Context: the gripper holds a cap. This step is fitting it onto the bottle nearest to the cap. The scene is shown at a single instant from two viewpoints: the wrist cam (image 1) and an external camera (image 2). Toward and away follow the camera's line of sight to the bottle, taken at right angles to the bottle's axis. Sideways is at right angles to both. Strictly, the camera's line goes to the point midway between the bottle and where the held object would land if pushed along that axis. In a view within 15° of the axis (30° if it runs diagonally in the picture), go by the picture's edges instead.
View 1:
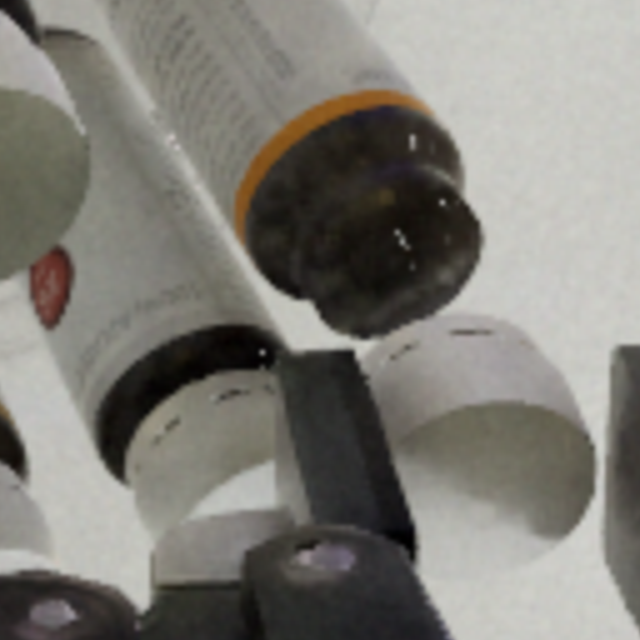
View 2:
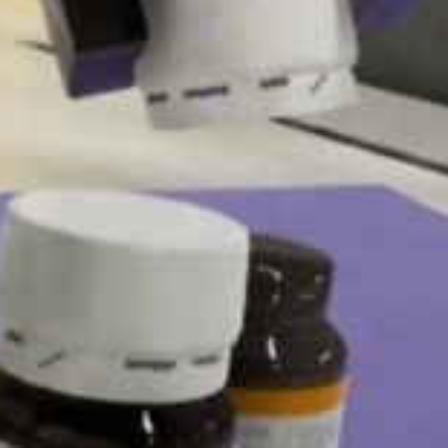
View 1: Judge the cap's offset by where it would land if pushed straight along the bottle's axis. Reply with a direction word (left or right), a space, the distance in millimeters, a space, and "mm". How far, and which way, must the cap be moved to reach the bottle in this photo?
right 3.5 mm
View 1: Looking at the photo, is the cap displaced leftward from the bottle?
Yes
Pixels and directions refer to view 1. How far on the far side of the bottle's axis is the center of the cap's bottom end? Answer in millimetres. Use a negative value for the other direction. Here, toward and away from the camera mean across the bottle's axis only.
2.2
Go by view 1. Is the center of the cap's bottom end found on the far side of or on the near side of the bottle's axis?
Far side
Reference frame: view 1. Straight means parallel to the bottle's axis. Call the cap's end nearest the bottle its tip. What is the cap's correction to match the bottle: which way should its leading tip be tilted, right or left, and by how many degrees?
Left, 8 degrees
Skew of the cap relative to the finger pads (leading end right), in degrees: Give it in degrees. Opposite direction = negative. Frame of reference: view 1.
-5
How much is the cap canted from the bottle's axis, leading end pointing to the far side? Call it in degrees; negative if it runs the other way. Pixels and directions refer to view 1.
14
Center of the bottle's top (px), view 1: [400, 270]
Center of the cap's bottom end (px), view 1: [444, 400]
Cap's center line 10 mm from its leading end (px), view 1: [472, 469]
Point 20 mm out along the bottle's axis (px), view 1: [497, 410]
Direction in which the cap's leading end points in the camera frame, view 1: [-0.11, -0.56, 0.82]
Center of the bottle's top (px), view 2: [246, 251]
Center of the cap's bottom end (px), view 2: [252, 117]
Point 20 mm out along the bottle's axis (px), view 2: [272, 58]
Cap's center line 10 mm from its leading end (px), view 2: [239, 16]
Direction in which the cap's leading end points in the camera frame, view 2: [0.14, 0.99, 0.07]
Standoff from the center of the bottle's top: 14.3 mm
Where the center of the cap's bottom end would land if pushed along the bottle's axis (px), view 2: [233, 257]
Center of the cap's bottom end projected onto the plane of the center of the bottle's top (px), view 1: [378, 301]
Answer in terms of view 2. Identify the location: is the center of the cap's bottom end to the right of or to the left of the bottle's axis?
Left
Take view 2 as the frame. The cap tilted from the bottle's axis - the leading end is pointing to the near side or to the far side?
Near side
